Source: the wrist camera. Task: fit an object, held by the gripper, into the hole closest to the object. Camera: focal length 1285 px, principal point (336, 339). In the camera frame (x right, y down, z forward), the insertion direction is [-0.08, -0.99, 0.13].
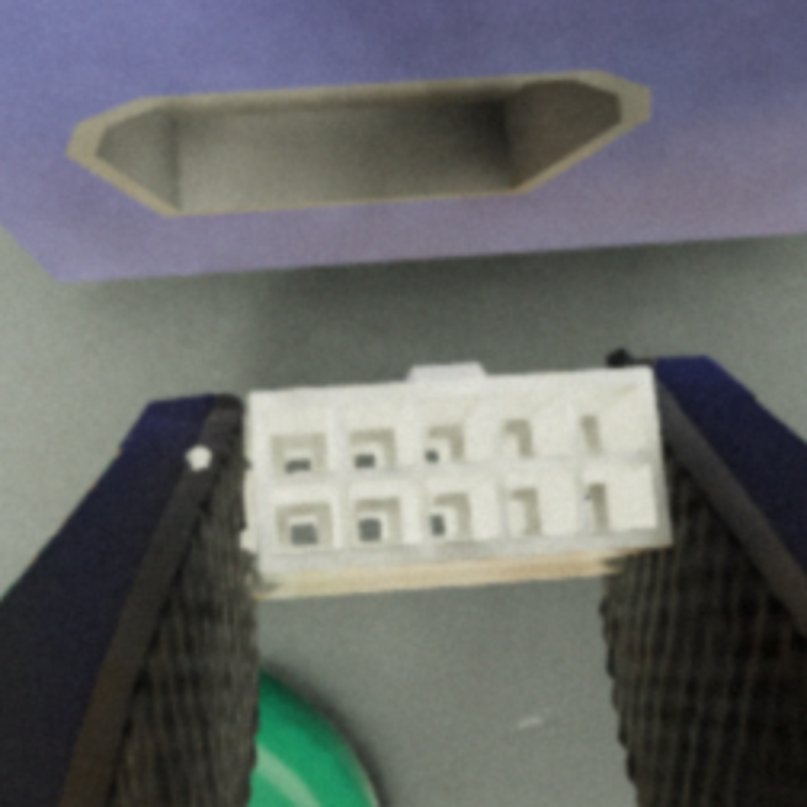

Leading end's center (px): (427, 395)
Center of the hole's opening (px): (357, 154)

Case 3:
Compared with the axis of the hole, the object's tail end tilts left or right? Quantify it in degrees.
0°

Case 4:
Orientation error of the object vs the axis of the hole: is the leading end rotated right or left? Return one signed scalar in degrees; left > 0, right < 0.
0
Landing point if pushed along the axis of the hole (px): (406, 149)

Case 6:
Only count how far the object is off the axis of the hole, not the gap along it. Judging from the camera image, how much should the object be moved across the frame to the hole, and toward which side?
3 mm toward the left

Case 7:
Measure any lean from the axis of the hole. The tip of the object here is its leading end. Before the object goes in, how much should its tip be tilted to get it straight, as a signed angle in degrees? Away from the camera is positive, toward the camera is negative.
-5°

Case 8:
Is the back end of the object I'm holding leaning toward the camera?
Yes.
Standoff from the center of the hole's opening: 16 mm
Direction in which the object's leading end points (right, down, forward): [-0.07, -0.98, 0.21]
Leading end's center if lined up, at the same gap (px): (376, 399)

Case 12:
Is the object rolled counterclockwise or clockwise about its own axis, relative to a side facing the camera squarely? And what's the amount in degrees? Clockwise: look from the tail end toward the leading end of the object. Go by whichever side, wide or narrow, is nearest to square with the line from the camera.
Clockwise, 7°
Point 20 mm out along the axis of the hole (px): (381, 461)
